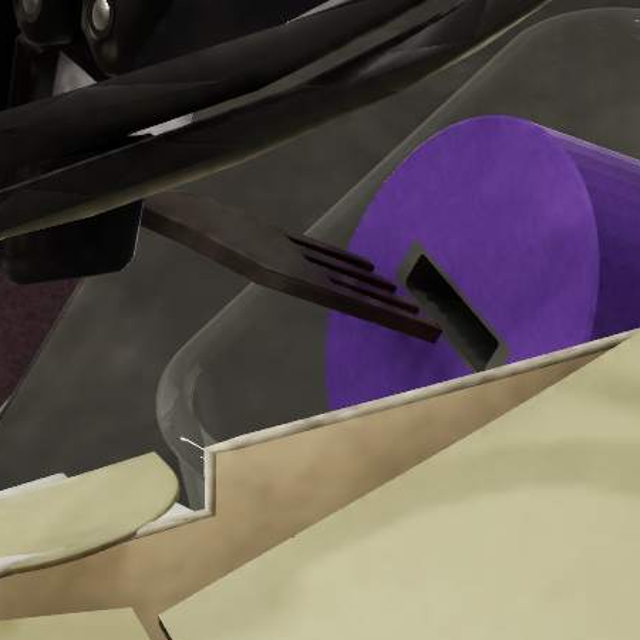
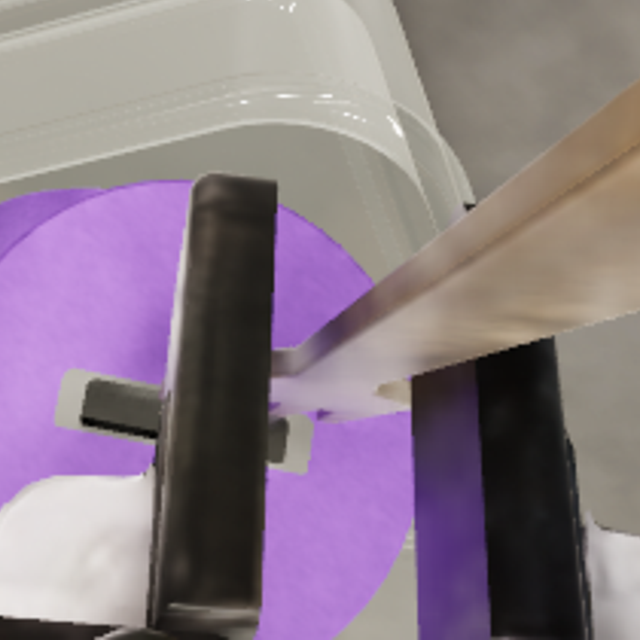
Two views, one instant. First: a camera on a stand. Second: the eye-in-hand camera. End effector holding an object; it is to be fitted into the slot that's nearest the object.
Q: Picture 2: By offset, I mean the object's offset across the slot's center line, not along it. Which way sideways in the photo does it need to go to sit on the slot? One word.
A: left

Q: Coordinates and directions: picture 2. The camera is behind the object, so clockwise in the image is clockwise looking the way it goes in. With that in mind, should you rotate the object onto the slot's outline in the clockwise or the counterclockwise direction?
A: Rotate it in the clockwise direction.

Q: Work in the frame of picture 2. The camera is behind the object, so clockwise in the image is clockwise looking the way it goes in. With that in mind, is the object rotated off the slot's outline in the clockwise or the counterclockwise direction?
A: It's rotated off in the counterclockwise direction.

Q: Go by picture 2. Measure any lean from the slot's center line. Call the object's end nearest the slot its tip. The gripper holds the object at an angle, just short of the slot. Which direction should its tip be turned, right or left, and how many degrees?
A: Left, 5 degrees

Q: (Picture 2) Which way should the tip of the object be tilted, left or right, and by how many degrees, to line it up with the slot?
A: Left, 5 degrees

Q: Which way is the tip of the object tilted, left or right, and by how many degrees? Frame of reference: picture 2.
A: Right, 5 degrees

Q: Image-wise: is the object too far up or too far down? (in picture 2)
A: Too far up

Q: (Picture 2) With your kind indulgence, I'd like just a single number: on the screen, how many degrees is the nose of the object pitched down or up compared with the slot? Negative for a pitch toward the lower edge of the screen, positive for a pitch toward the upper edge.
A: +4°
